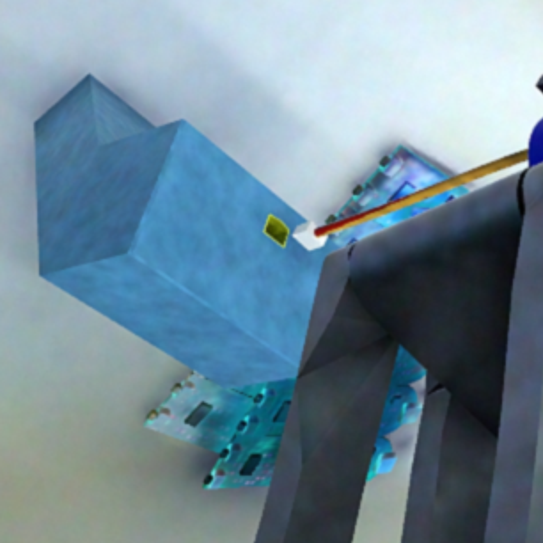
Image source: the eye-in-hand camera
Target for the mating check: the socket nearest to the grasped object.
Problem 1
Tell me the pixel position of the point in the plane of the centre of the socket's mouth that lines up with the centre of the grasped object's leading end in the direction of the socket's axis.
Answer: (285, 241)
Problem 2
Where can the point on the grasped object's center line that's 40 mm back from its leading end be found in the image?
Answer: (420, 207)
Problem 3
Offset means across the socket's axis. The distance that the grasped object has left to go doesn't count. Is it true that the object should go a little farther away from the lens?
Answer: No
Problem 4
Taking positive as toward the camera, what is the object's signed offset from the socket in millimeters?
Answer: -1.7 mm
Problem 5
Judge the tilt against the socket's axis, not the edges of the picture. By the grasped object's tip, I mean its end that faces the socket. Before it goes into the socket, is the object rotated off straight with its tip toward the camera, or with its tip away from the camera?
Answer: It's rotated with its tip away from the camera.
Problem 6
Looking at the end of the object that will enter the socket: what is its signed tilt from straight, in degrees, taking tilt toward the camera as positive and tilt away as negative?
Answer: -12°
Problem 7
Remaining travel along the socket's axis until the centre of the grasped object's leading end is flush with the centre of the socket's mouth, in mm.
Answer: 5.5 mm
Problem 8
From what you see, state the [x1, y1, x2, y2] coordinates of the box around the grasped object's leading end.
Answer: [291, 223, 315, 251]
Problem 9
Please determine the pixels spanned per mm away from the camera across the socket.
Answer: 3.0
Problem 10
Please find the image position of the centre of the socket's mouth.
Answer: (277, 229)
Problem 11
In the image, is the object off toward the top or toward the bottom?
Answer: Bottom
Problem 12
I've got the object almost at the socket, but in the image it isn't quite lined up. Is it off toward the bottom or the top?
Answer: bottom
